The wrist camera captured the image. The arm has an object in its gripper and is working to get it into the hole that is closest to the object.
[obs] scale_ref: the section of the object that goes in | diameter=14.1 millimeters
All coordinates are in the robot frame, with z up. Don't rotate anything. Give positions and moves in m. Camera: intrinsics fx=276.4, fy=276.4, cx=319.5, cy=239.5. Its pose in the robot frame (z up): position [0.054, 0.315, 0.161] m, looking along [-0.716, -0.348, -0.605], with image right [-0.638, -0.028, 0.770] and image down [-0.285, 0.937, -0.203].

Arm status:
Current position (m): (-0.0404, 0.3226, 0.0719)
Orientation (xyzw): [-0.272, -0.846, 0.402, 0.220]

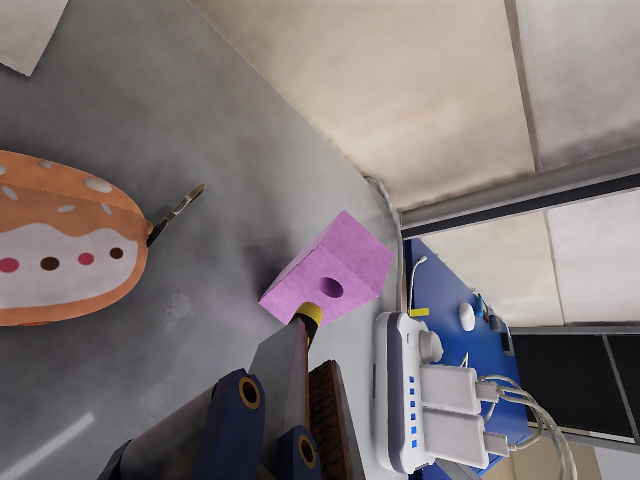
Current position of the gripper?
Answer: (-0.0404, 0.3226, 0.0719)
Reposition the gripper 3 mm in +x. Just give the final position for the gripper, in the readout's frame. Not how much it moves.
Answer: (-0.0374, 0.3226, 0.0719)
